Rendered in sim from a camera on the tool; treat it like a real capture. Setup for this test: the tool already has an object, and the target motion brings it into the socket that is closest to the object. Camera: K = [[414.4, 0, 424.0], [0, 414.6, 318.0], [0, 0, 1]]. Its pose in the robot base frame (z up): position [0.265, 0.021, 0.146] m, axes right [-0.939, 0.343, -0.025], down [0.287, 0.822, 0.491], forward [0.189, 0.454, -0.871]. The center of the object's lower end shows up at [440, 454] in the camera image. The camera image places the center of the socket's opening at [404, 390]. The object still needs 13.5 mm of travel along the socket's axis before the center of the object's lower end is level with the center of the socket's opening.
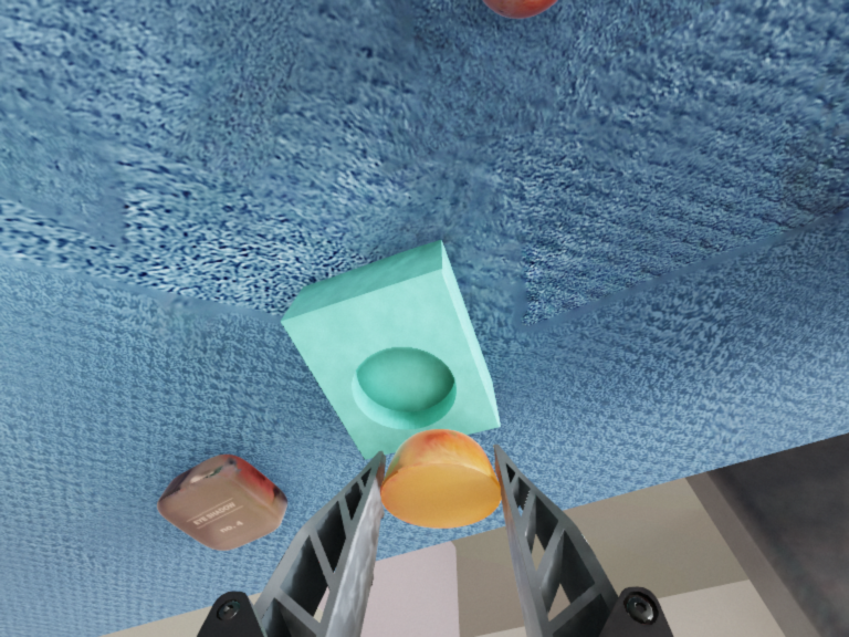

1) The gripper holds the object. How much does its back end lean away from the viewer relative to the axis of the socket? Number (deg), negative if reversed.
7

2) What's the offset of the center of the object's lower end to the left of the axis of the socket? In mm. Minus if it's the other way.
-14

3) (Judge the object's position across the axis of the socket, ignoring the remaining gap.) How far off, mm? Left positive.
-14 mm

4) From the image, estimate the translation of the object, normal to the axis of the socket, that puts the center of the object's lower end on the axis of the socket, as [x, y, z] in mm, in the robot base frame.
[6.4, -21.4, 0.0]

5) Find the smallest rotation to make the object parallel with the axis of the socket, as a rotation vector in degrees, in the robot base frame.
[7, -2, 0]

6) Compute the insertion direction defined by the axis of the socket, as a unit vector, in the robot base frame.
[0.00, 0.00, -1.00]

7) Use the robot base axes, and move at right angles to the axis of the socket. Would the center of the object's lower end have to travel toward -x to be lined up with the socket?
No

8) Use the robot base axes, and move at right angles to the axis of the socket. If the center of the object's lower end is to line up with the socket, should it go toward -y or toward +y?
-y

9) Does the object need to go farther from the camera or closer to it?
Closer to the camera, by 17 mm.
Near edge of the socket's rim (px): [404, 347]
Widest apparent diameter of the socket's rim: 105 px
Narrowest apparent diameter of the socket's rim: 82 px
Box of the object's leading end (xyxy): [396, 426, 483, 479]
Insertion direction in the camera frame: [0.03, -0.49, 0.87]
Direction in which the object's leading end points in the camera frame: [0.02, -0.60, 0.80]
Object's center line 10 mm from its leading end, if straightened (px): [440, 477]
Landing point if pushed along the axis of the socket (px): [439, 427]
